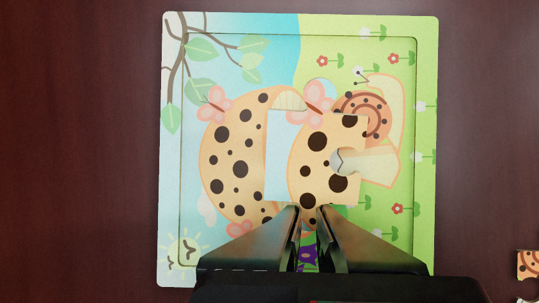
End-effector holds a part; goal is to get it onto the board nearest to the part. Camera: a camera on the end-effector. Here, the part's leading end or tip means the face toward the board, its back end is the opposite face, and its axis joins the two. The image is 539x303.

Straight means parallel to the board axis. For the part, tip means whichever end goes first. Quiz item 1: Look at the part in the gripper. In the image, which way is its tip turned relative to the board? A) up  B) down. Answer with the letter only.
A
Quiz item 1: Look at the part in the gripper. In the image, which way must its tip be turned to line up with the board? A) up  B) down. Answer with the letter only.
B
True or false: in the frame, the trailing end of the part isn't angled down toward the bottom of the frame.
False
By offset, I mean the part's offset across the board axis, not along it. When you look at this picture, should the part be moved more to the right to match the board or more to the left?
left
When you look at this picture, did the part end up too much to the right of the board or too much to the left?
right
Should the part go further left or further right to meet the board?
left
